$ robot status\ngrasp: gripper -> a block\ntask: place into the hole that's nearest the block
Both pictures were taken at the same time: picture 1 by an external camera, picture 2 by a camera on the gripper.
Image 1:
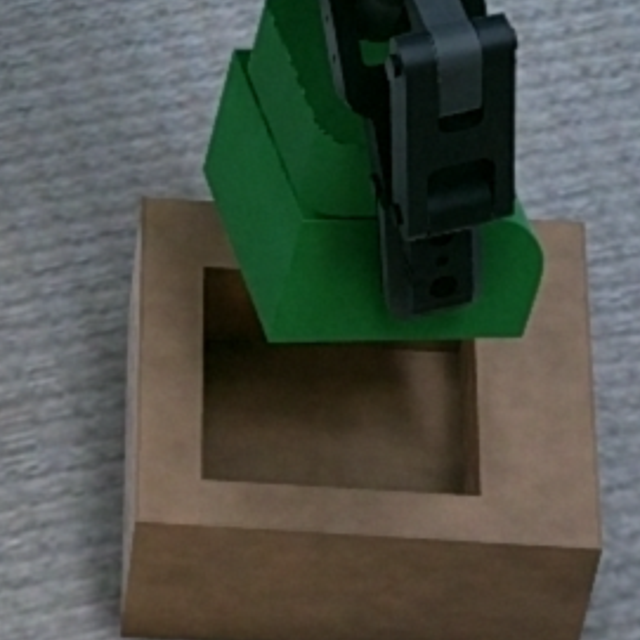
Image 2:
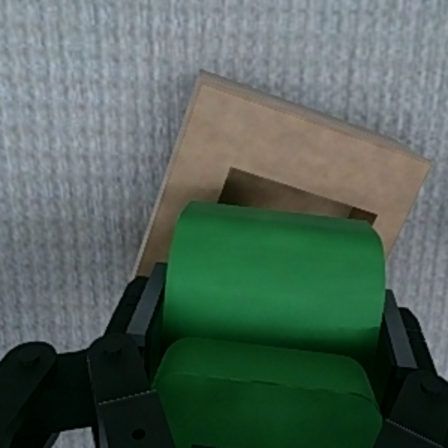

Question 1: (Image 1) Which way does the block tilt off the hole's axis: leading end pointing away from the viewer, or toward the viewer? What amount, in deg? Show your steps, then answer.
If it were straight, the block would be seen about 41° from end-on
It's seen about 52° from end-on
Its back end leans 52 - 41 = 11° away from the viewer, so its leading end points toward the viewer
Final answer: 11° toward

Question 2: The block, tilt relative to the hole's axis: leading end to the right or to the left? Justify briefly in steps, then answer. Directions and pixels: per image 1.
Leading end at [360, 252]
10 mm back along its center line: [369, 220]
If it were straight, that would be at [365, 224]
The difference has a component of 3.8 px to the right
At about 4.27 px/mm, that's 3.8 / 4.27 = 0.9 mm
Its back end leans asin(0.9 / 10) = 5° that way, so its leading end points to the left
Final answer: left

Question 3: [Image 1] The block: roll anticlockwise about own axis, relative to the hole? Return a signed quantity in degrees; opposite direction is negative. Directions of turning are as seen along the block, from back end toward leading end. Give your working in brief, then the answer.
Across its leading end, its midline runs from [234, 254] to [484, 250]
Matched to the hole, that would run from [230, 233] to [489, 270]
So it's rolled about 13° anticlockwise
Final answer: +13

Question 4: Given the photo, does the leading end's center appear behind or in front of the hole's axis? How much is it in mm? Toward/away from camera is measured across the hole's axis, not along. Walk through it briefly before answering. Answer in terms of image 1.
Image 1: leading end at [360, 252], hole at [339, 379]
Image 2: leading end at [268, 295], hole at [277, 260]
Let g be the gap along the axis, d the offset away from image 1's camera, and s the offset to the right in image 1
s ≈ -0.3 mm
In image 1 it looks 30.5 mm out along the axis: 0.64 g + 0.77 d = 30.5
In image 2 it looks 10.7 mm out along the axis: 0.46 g - 0.63 d - 0.62 s = 10.7
Solving: g = 36.1 mm, d = 9.6 mm
Final answer: 9.6 mm behind
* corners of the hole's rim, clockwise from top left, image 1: [203, 266], [473, 282], [481, 496], [201, 479]
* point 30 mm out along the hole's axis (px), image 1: [353, 299]
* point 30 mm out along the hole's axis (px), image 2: [289, 296]
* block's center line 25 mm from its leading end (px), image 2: [268, 324]
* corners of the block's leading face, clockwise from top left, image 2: [190, 200], [367, 221], [343, 387], [173, 366]
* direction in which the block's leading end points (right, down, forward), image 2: [0.04, -0.14, 0.99]
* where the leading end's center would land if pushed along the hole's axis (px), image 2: [257, 252]
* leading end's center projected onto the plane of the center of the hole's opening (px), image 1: [343, 348]

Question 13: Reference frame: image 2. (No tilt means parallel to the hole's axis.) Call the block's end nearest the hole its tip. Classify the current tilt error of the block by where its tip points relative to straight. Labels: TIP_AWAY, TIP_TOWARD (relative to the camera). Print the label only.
TIP_AWAY

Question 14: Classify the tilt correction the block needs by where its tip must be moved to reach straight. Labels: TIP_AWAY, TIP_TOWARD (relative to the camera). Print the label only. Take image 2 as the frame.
TIP_TOWARD

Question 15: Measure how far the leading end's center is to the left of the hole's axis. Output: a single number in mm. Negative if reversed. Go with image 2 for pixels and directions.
+7.3

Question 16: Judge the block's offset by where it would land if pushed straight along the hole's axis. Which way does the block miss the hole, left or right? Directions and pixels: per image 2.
left
